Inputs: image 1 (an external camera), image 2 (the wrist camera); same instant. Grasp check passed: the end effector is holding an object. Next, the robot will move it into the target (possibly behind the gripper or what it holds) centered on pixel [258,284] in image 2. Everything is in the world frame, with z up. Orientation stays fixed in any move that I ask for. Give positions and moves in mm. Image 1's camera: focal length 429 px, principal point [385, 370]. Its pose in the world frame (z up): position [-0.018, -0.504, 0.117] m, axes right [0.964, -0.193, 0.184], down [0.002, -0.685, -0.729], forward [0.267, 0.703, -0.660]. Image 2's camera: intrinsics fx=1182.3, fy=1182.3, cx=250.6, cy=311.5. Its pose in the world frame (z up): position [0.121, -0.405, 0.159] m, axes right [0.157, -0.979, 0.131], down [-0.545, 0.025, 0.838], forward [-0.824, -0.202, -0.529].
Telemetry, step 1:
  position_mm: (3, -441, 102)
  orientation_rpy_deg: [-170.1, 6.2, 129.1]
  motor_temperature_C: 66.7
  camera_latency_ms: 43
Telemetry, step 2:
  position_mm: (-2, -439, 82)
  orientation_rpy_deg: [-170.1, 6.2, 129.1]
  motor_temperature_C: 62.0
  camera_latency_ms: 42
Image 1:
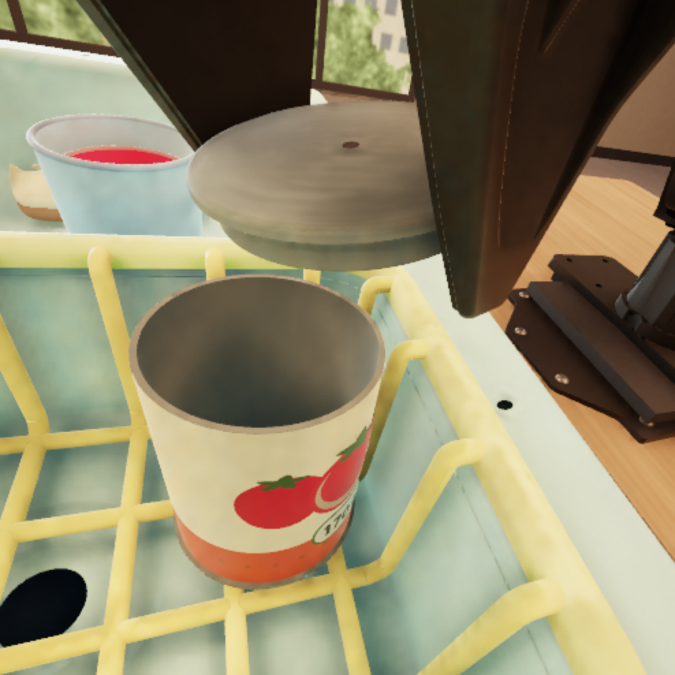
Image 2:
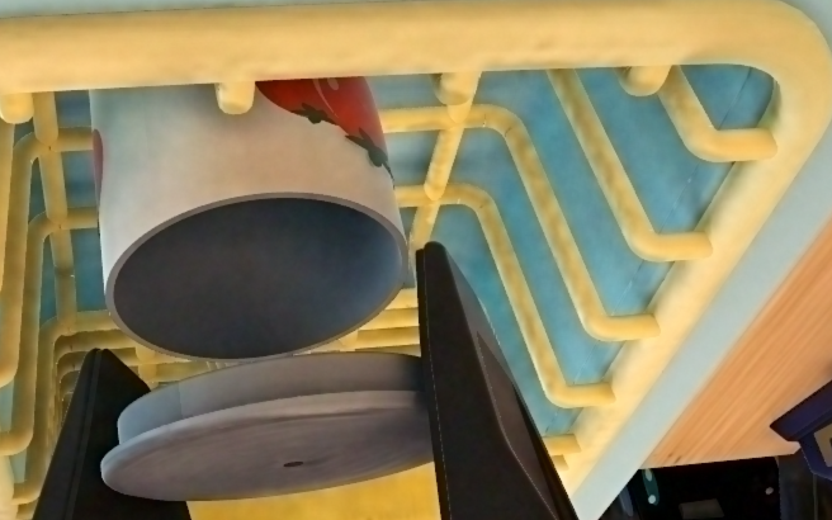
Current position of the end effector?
(-2, -439, 82)
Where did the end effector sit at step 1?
(3, -441, 102)
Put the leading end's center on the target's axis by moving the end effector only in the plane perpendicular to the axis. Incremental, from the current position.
(-13, -3, 0)
